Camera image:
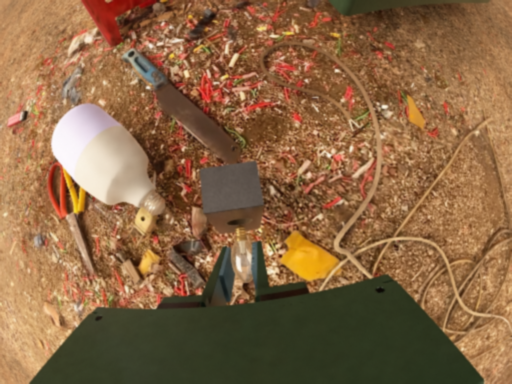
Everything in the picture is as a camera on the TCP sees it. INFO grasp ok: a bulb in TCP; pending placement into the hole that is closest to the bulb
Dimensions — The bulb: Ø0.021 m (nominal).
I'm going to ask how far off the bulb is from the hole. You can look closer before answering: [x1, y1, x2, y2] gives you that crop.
[170, 180, 290, 300]
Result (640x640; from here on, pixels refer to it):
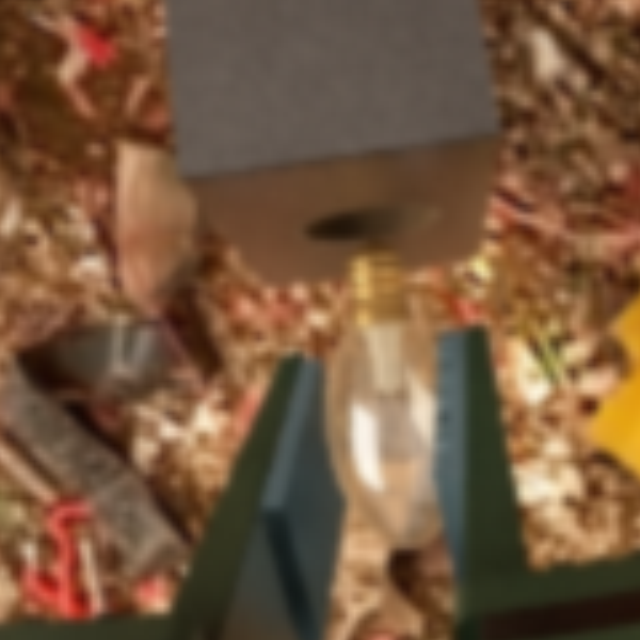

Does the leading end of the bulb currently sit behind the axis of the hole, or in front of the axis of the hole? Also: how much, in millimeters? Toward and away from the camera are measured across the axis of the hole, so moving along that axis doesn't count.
Can't tell exactly from this view: somewhere between 18 mm in front and 1 mm in front. I'd look again from closer, or from another side.

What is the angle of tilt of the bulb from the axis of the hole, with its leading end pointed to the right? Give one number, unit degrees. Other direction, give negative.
1

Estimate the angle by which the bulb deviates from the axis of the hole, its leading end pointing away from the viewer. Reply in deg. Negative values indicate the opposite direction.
1

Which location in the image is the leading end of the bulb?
(371, 242)

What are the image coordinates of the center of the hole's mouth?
(369, 224)

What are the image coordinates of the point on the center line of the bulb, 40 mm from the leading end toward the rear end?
(402, 498)

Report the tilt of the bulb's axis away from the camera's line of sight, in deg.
77°

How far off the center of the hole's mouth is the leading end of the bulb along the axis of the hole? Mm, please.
5 mm

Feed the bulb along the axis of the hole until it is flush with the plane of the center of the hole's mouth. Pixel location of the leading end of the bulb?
(367, 213)

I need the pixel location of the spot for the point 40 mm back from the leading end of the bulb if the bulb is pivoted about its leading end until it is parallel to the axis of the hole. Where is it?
(409, 498)
